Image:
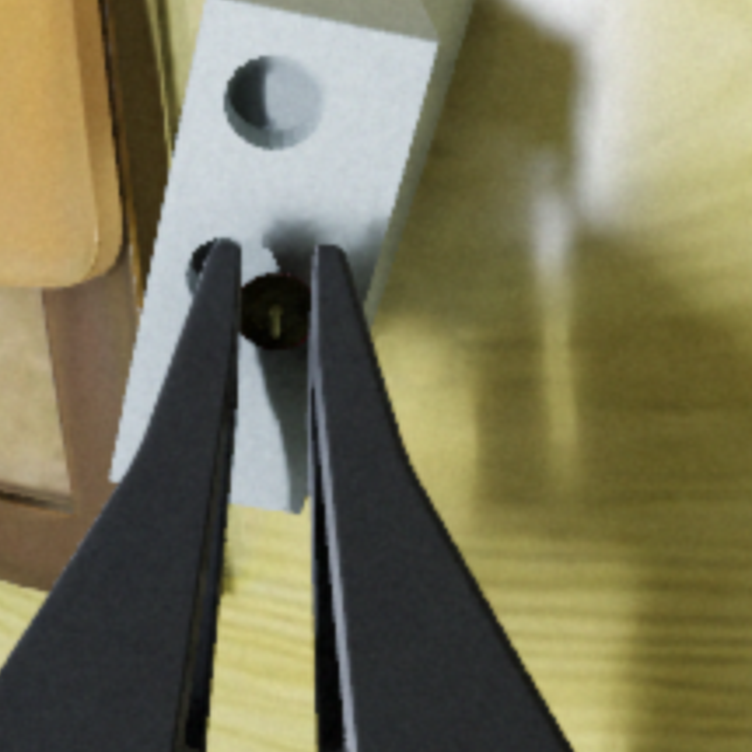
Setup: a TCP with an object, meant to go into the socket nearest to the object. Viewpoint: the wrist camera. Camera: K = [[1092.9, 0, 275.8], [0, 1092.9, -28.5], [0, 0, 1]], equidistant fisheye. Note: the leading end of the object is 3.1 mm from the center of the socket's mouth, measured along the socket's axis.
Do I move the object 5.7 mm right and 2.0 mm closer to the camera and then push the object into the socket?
No. That move goes the wrong way. Tilt the object's rear end 8 deg farther from the camera, pivoting on its leading end. Shift the object 5.7 mm left and 2.0 mm closer to the camera. Then slide it straight in.

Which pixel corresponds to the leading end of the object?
(275, 305)

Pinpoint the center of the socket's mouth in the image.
(233, 278)

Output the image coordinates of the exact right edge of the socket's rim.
(281, 280)

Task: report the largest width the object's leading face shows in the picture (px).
78 px

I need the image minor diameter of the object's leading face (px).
70 px

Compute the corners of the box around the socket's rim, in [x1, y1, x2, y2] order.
[185, 236, 280, 318]

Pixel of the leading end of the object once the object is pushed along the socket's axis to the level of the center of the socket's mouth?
(275, 293)

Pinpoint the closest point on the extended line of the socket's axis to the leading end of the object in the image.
(232, 289)
